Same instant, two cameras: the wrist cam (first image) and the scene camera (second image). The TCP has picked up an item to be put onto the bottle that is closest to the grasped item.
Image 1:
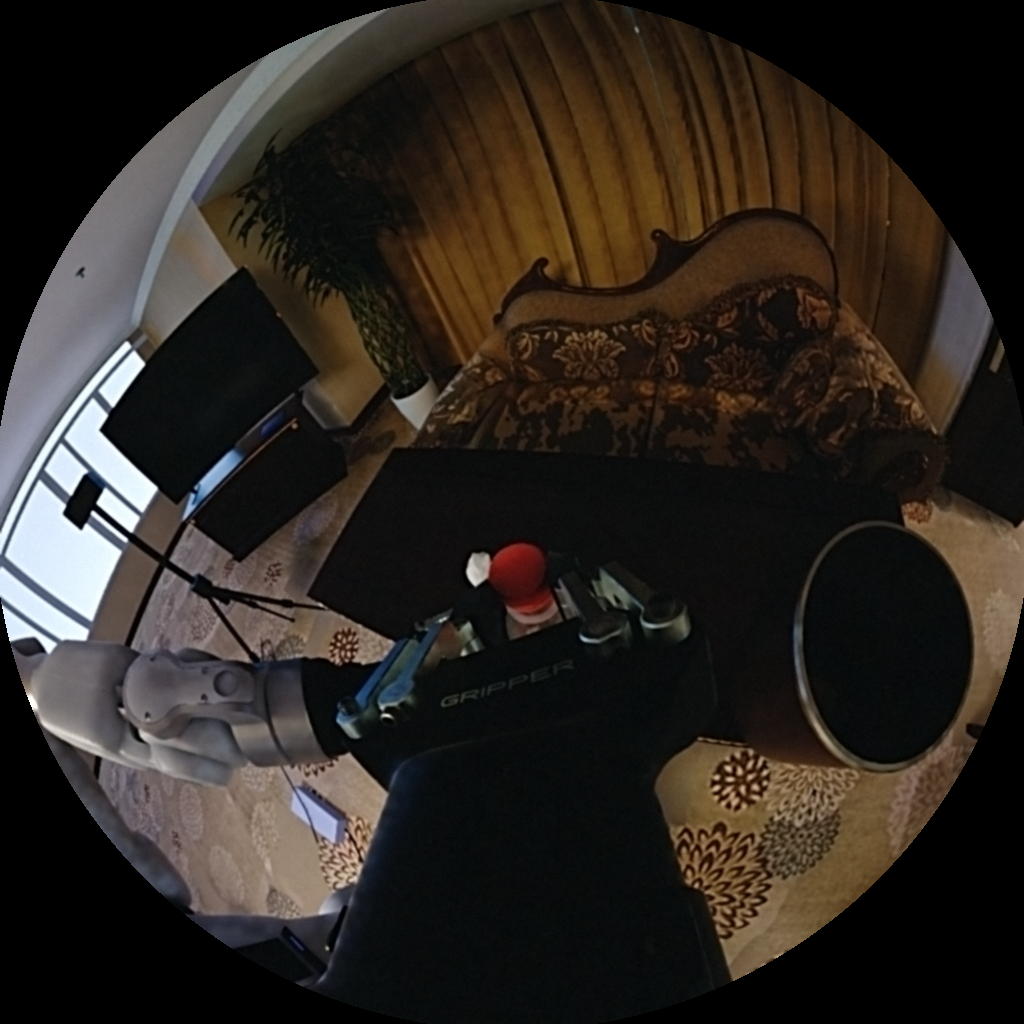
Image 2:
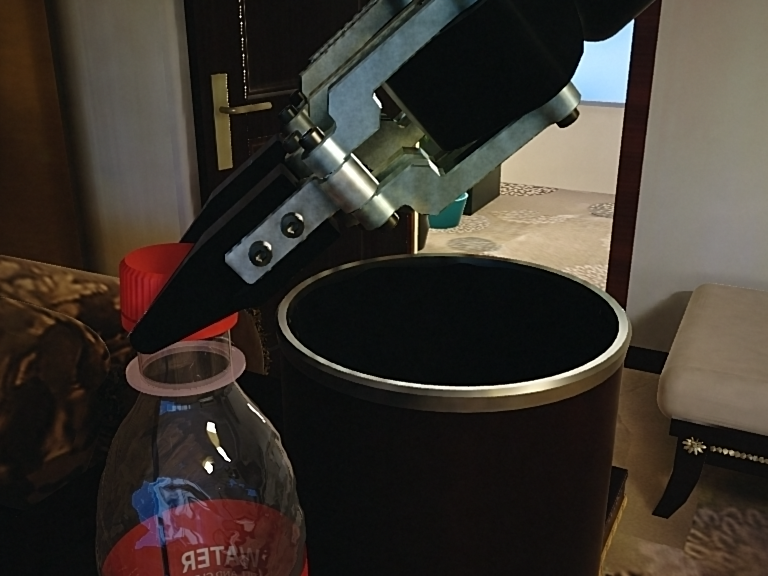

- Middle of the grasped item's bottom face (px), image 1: (526, 583)
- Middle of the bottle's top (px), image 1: (532, 594)
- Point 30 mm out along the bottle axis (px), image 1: (515, 570)
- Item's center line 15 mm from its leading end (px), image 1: (518, 572)
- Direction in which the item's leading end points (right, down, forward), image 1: [0.29, 0.53, 0.80]
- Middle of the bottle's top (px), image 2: (186, 363)
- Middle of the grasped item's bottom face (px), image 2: (180, 318)
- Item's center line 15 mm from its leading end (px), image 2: (178, 266)
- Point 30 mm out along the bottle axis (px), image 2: (176, 261)
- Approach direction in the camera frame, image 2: [0.00, 0.93, 0.36]
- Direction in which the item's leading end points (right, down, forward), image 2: [-0.05, 0.94, 0.34]
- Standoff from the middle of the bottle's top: 13.3 mm
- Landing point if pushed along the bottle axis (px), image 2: (185, 362)
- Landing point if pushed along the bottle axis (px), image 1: (533, 593)
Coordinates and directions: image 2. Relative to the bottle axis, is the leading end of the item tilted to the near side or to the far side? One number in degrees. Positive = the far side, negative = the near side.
-0.6
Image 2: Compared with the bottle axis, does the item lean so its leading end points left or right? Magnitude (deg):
Left, 3.3 degrees
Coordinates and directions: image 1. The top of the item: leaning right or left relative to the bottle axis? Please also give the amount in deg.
Right, 1.8 degrees
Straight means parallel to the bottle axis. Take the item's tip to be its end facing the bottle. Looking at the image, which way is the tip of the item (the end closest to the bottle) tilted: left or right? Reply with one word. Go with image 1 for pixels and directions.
left
